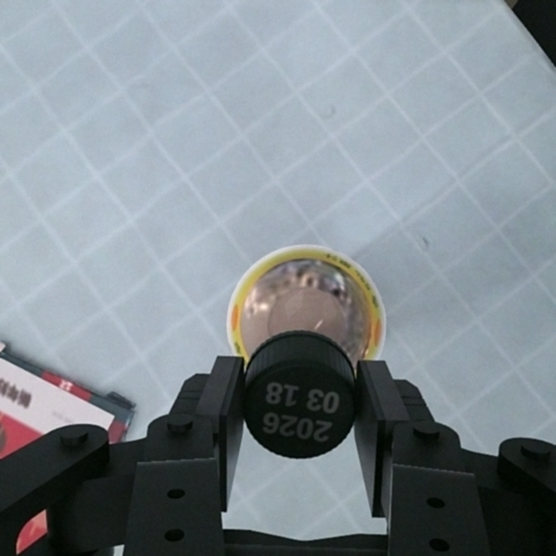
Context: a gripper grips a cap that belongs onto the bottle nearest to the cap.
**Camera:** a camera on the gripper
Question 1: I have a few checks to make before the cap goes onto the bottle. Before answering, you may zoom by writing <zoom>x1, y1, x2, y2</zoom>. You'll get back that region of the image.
<zoom>170, 200, 470, 500</zoom>
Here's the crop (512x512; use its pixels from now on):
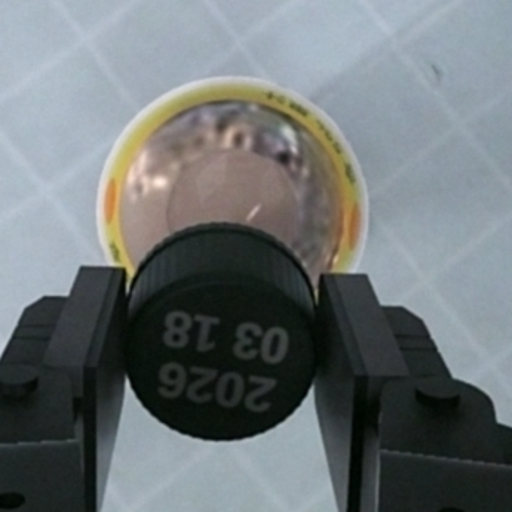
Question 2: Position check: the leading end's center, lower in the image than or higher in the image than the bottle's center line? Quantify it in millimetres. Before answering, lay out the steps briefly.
Leading end at (221, 307), bottle at (232, 214)
Gap along the axis ≈ 27.8 mm
Pushed straight on, it lands at (221, 293)
Its miss has a component of 79.3 px toward the bottom of the picture
Scale that way ≈ 5.32 px/mm
Offset = 79.3 / 5.32 = 14.9 mm
Answer: 14.9 mm lower
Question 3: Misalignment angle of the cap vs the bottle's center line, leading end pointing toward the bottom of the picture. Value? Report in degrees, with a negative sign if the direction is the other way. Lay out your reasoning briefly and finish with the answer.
Leading end at (221, 307)
10 mm back along its center line: (220, 339)
If it were straight, that would be at (220, 313)
The difference has a component of 26.2 px toward the bottom of the picture
At about 6.65 px/mm, that's 26.2 / 6.65 = 3.9 mm
Its tail end leans asin(3.9 / 10) = 23° that way, so its leading end points toward the top of the picture
Answer: -23
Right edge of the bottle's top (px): (298, 214)
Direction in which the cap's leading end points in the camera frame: [0.04, -0.32, 0.95]
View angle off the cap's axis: 29 deg
